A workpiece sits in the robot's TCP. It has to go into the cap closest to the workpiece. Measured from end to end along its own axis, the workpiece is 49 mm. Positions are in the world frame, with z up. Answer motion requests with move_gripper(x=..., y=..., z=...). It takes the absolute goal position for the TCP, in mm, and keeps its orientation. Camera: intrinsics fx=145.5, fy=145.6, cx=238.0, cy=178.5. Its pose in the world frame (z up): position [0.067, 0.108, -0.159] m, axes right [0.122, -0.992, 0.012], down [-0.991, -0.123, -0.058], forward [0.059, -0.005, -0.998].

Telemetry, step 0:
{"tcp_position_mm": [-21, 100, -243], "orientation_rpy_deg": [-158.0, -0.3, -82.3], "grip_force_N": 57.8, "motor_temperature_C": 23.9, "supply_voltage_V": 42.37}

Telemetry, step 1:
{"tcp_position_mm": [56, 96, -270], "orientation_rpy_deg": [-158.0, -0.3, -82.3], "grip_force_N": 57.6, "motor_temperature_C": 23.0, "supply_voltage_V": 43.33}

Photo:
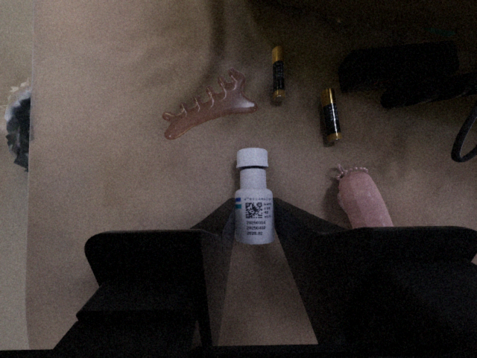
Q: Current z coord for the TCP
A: -270
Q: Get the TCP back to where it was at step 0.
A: move_gripper(x=-21, y=100, z=-243)
